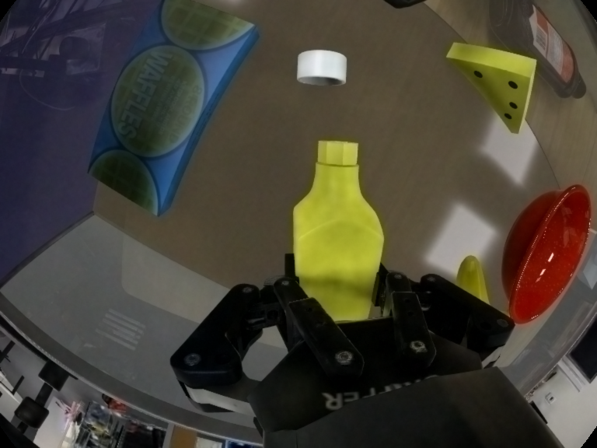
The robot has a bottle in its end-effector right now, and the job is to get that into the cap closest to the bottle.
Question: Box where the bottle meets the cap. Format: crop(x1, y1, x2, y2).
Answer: crop(240, 20, 490, 270)
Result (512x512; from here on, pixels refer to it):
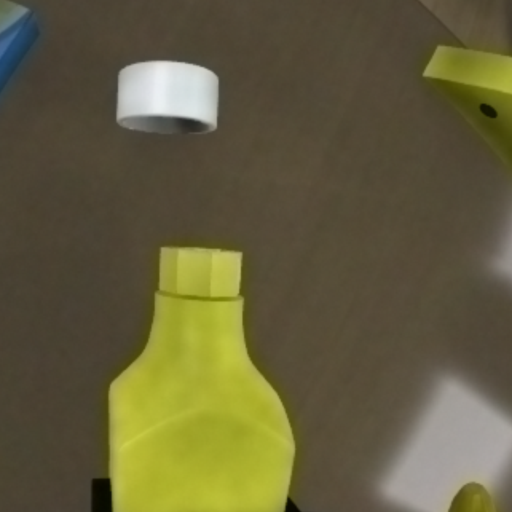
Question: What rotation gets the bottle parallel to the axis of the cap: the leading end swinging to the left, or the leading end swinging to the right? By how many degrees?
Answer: right, 1 degree
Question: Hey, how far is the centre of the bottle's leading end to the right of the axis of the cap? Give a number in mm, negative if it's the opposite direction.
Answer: 10.7
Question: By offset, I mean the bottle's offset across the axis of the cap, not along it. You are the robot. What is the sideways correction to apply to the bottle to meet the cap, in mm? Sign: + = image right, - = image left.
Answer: -10.7 mm
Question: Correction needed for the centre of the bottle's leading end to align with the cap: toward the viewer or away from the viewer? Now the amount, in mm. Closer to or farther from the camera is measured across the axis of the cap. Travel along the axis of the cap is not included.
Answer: Unclear from this view: somewhere between 3.0 mm toward and 7.0 mm away. I'd look again from closer, or from another side.
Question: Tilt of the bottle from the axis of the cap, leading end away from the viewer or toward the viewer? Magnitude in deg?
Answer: 0 degrees
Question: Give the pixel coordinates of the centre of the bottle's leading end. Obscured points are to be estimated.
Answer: [202, 249]
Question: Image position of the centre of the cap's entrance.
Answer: [166, 125]
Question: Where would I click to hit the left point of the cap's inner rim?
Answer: [122, 123]
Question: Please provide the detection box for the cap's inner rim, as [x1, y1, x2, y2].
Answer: [122, 116, 210, 132]
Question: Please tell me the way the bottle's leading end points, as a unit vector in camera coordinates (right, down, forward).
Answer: [0.02, -0.93, -0.37]
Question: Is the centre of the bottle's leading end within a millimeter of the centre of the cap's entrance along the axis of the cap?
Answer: no
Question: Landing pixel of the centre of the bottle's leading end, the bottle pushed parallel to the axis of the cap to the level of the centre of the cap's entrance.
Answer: [207, 124]
